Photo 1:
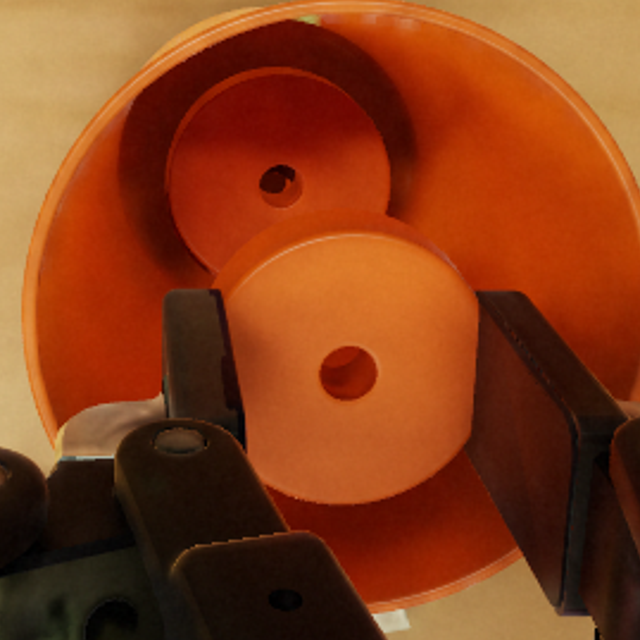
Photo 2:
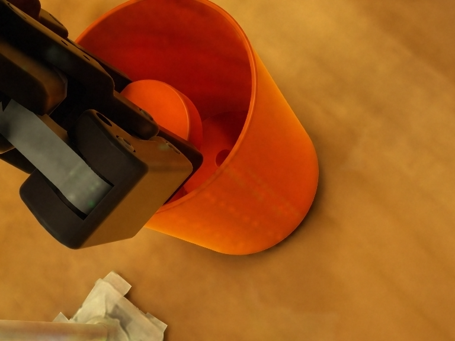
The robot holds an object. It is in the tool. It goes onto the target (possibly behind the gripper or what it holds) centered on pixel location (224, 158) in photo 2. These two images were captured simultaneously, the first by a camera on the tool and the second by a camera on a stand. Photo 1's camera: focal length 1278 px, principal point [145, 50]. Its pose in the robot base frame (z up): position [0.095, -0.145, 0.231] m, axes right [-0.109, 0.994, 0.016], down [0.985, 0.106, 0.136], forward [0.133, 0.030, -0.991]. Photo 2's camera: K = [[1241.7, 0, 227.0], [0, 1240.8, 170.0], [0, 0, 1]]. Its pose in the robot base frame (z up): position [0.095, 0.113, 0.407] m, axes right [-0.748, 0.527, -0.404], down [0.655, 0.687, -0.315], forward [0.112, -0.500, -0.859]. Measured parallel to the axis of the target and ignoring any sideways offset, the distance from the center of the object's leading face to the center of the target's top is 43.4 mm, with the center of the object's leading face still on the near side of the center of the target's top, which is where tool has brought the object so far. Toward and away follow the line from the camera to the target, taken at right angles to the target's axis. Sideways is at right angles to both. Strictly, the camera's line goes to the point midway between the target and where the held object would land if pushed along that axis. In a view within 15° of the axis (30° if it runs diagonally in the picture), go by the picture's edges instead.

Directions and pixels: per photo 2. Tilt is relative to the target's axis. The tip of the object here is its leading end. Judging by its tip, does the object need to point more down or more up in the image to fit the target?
down

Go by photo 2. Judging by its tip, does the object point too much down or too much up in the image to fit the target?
up
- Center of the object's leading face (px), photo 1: [334, 339]
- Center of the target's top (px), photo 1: [280, 185]
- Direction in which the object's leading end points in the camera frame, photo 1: [-0.03, -0.20, 0.98]
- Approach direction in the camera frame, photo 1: [-0.02, -0.14, 0.99]
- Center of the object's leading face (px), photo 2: [153, 142]
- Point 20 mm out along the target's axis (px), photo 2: [201, 139]
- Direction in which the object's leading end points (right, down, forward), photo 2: [0.43, 0.26, 0.86]
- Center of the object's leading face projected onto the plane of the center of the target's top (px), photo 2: [208, 182]
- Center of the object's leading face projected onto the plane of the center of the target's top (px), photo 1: [292, 245]

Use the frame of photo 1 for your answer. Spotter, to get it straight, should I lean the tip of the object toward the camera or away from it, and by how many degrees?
Away from the camera, 4°
